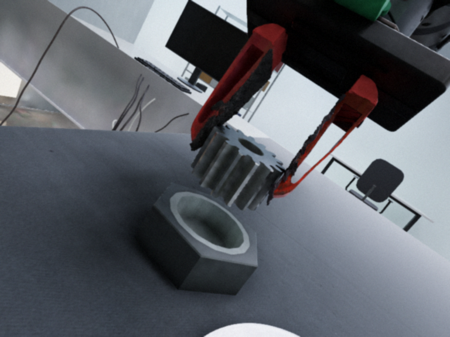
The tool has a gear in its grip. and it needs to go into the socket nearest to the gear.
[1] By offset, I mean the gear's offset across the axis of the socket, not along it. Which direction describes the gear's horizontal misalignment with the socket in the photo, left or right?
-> Left
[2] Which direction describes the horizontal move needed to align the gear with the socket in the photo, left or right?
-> Right
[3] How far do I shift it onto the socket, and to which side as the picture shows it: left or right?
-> 4 mm to the right
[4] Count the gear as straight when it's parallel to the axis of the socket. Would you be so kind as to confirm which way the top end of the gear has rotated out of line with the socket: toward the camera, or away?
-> Toward
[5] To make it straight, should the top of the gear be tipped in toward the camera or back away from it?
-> It should be tipped 4 degrees back away from the camera.
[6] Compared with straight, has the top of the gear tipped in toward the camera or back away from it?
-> It has tipped 4 degrees in toward the camera.
